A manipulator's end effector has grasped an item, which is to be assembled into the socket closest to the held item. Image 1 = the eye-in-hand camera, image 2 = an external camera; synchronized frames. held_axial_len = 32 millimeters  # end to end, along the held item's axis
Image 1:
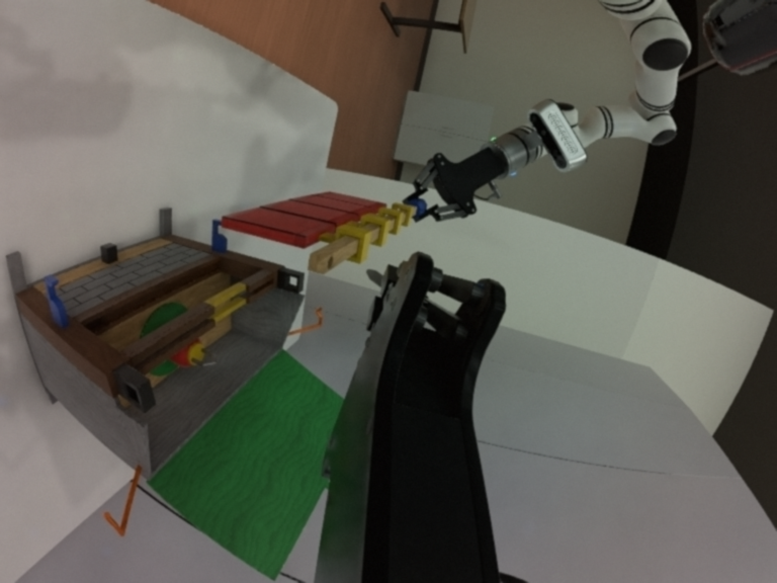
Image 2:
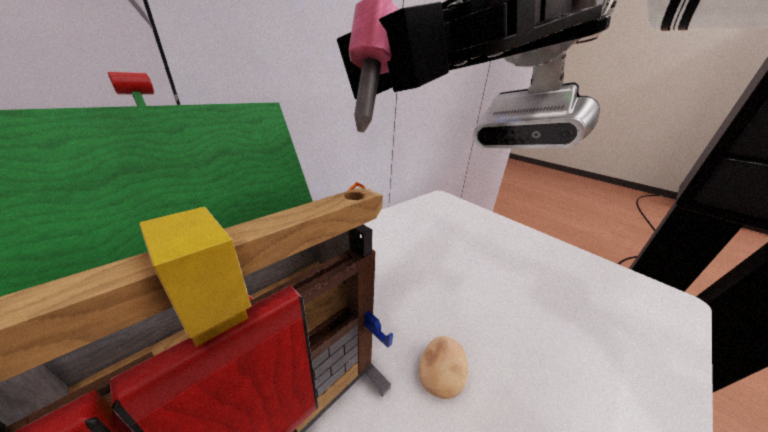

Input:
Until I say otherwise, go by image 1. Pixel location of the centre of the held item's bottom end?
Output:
(367, 270)
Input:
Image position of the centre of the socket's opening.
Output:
(330, 262)
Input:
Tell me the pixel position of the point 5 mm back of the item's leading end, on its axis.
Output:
(374, 276)
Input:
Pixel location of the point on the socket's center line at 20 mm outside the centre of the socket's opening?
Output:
(367, 272)
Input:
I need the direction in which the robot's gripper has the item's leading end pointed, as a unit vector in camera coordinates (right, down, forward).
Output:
[-0.72, -0.54, 0.43]
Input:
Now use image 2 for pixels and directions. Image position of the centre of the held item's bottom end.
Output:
(360, 131)
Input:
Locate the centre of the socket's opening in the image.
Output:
(354, 195)
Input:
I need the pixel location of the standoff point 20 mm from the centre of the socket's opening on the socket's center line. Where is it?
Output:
(353, 131)
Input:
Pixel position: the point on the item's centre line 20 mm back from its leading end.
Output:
(372, 59)
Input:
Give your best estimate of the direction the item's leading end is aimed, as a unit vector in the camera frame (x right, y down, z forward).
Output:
[-0.17, 0.98, 0.08]
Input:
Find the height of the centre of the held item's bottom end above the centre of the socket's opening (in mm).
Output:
20.0 mm
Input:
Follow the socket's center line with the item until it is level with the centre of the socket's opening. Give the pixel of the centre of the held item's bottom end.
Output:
(360, 196)
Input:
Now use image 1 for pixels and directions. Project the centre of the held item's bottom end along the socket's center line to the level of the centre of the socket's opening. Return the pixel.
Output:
(329, 260)
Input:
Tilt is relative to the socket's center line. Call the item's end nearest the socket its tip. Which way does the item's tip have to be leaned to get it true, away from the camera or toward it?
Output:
Toward
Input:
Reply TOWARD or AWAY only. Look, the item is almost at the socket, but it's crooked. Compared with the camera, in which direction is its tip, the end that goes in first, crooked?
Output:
AWAY
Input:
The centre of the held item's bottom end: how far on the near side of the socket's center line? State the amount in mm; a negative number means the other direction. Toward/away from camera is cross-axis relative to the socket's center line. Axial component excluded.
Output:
1.8
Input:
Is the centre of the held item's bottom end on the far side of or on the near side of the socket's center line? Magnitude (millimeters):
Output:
Near side, 1.8 mm
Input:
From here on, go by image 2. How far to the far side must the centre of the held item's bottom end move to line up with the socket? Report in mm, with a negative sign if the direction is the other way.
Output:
0.3
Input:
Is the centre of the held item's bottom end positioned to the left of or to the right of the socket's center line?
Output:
Right
